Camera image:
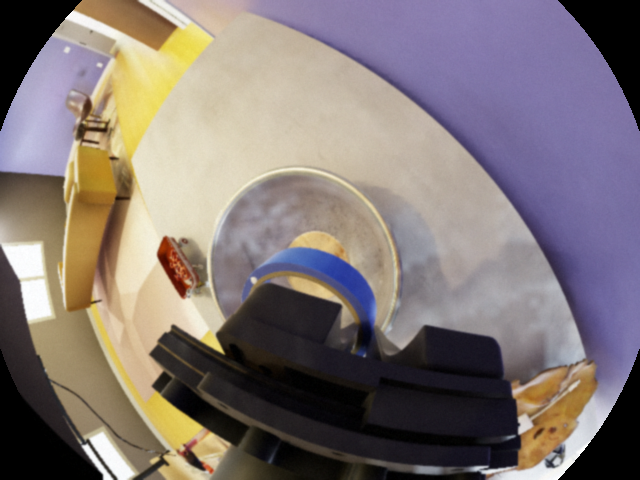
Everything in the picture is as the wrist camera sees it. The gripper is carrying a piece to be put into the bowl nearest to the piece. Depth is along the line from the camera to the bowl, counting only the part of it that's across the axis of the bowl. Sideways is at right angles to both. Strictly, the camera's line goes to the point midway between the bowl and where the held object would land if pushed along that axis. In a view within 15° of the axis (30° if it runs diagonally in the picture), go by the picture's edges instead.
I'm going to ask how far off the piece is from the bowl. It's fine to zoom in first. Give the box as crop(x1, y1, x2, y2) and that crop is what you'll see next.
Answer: crop(130, 90, 520, 480)
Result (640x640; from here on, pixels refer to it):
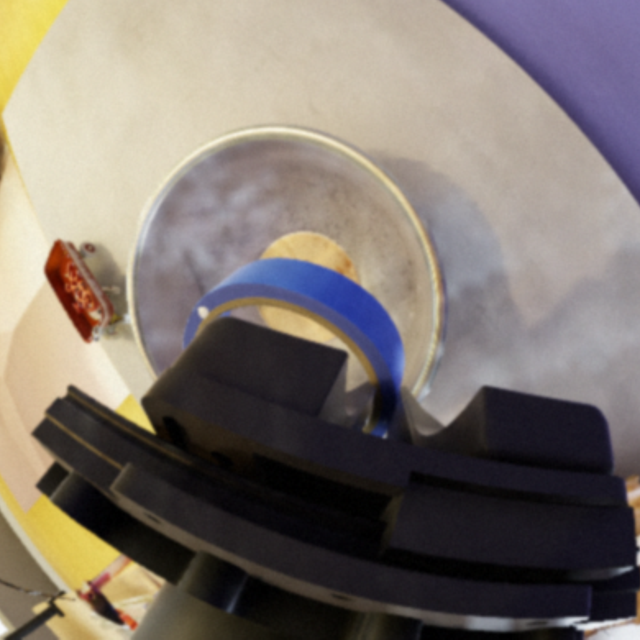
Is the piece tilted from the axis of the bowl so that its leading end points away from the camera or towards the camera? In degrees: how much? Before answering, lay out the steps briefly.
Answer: Leading end at (299, 355)
10 mm back along its center line: (291, 368)
If it were straight, that would be at (290, 362)
The difference has a component of 3.3 px away from the camera
At about 2.01 px/mm, that's 3.3 / 2.01 = 1.6 mm
Its back end leans asin(1.6 / 10) = 9° that way, so its leading end points towards the camera
Final answer: Towards, 9°
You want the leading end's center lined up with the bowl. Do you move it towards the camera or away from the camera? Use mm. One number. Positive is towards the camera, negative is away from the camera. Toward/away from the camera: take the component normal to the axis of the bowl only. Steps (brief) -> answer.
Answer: Leading end at (299, 355), bowl at (256, 310)
Gap along the axis ≈ 23.6 mm
Pushed straight in, it lands at (315, 341)
Its miss has a component of 34.7 px towards the camera
Scale that way ≈ 1.7 px/mm
Offset = 34.7 / 1.7 = 20.4 mm
Final answer: -20.4
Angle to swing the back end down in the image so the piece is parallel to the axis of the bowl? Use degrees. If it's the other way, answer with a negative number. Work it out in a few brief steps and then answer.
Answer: Leading end at (299, 355)
10 mm back along its center line: (291, 368)
If it were straight, that would be at (290, 362)
The difference has a component of 5.6 px down in the image
At about 2.29 px/mm, that's 5.6 / 2.29 = 2.4 mm
Its back end leans asin(2.4 / 10) = 14° that way, so its leading end points up in the image
Final answer: -14
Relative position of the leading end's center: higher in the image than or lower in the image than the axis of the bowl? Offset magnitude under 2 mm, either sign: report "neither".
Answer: Lower
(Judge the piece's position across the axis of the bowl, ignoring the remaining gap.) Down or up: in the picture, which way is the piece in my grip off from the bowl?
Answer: down
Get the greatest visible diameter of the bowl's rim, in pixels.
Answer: 332 px
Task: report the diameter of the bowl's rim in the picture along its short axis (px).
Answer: 296 px
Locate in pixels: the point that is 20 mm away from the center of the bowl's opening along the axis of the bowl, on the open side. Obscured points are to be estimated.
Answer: (238, 317)
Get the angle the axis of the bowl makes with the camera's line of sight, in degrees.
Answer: 30°
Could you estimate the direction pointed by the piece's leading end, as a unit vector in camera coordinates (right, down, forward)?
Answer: [0.32, -0.33, 0.89]
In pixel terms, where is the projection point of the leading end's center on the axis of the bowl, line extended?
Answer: (234, 319)
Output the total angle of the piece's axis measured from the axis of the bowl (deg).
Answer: 17°
